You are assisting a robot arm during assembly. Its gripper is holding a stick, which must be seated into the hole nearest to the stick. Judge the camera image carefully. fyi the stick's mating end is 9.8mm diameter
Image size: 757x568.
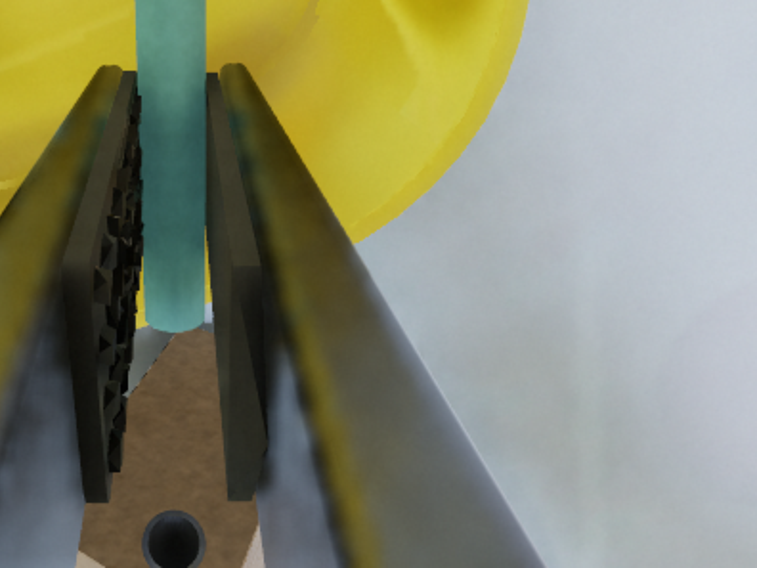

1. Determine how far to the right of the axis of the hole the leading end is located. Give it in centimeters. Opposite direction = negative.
0.05
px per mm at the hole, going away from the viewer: 5.2
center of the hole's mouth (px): [173, 542]
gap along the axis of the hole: 6.51 cm
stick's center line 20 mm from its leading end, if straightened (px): [174, 203]
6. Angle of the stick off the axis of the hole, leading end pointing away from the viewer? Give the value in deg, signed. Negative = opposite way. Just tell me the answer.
-15
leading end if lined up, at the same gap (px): [171, 282]
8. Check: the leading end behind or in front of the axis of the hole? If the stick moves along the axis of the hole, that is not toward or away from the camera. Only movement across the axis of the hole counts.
in front
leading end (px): [174, 318]
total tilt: 15°
